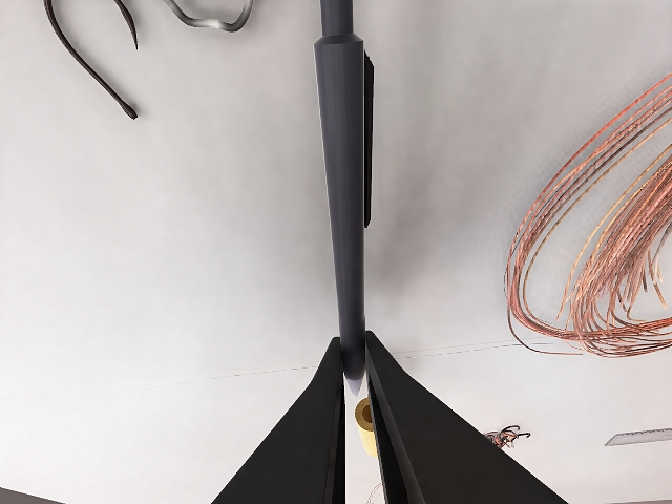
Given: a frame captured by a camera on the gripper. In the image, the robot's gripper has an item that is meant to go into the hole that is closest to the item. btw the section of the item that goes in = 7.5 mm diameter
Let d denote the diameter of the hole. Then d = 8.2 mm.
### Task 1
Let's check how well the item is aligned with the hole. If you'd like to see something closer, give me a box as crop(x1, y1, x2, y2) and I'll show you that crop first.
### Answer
crop(290, 350, 400, 460)
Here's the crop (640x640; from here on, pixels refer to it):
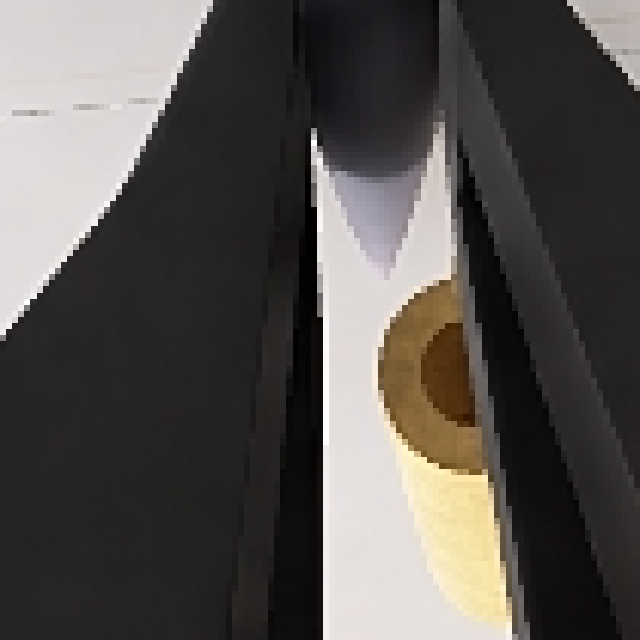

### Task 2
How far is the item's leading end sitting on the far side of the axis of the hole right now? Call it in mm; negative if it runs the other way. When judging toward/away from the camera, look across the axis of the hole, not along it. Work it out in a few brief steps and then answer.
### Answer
Leading end at x=382, y=277, hole at x=469, y=371
Gap along the axis ≈ 14.8 mm
Pushed straight in, it lands at x=401, y=351
Its miss has a component of 35.7 px away from the camera
Scale that way ≈ 12.8 px/mm
Offset = 35.7 / 12.8 = 2.8 mm
=> 2.8

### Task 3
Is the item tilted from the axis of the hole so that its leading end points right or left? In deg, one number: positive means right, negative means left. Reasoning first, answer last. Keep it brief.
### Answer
Leading end at x=382, y=277
30 mm back along its center line: x=375, y=80
If it were straight, that would be at x=333, y=88
The difference has a component of 42.7 px right
At about 14.82 px/mm, that's 42.7 / 14.82 = 2.9 mm
Its rear end leans asin(2.9 / 30) = 6° that way, so its leading end points left
=> -6
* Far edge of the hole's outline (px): x=457, y=320
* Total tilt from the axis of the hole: 6 degrees
